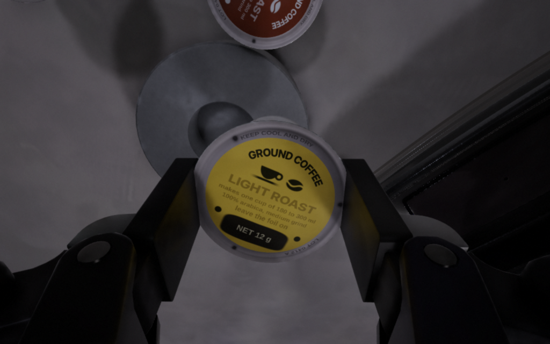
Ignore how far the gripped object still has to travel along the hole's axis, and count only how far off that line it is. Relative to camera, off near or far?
Near
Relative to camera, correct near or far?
Far
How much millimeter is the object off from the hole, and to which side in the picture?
27 mm to the right
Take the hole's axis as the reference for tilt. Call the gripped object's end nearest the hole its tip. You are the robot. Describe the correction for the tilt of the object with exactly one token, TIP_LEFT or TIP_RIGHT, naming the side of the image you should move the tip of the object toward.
TIP_LEFT
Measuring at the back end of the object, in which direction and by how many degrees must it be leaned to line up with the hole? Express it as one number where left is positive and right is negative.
-2°
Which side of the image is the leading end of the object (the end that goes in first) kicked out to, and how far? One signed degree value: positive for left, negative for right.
-2°
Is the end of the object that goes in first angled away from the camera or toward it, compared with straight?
away
